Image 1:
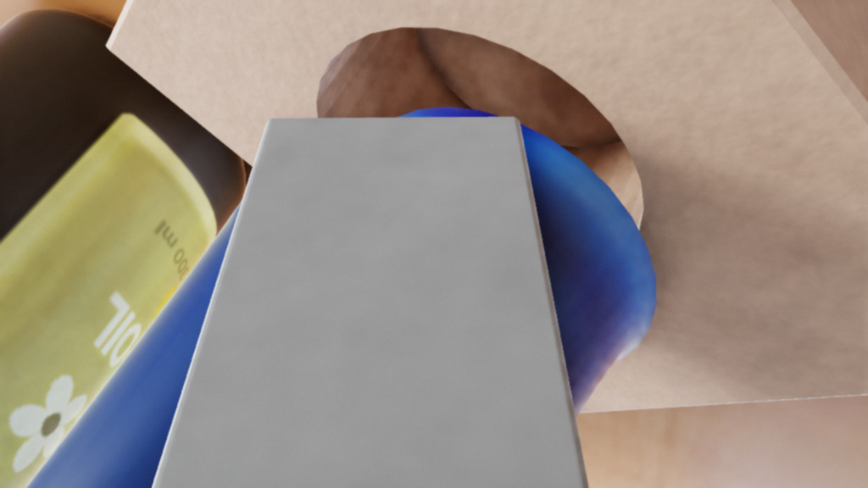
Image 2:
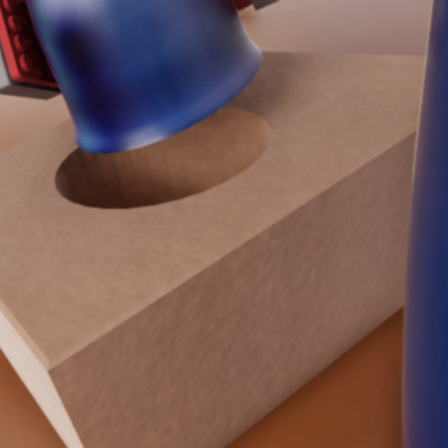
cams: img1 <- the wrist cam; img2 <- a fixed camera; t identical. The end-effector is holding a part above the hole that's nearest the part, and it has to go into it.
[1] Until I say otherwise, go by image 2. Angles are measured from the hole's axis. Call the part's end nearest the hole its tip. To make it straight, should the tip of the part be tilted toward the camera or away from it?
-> The tip should be tilted 4° toward the camera.

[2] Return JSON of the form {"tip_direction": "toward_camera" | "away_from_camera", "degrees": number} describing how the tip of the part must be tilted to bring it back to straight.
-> {"tip_direction": "toward_camera", "degrees": 4}

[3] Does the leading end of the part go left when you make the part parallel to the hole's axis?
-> Yes

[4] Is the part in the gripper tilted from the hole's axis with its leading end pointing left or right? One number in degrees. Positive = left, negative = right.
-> -11

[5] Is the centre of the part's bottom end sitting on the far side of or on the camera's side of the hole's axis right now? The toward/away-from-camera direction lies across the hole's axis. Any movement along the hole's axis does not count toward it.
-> Far side

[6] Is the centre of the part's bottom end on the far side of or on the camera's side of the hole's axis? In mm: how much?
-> 7 mm to the far side
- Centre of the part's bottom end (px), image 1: (492,254)
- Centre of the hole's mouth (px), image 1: (469,174)
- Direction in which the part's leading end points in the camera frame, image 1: [0.51, -0.61, 0.60]
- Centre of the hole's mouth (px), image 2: (155,151)
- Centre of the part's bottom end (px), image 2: (160,93)
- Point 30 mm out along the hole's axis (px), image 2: (123,2)
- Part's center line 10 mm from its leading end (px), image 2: (142,50)
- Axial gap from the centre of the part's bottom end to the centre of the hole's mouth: 10 mm
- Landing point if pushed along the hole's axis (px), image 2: (168,136)
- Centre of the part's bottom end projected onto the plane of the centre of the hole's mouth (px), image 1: (519,197)

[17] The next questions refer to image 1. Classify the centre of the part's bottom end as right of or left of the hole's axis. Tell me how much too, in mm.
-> 7 mm right
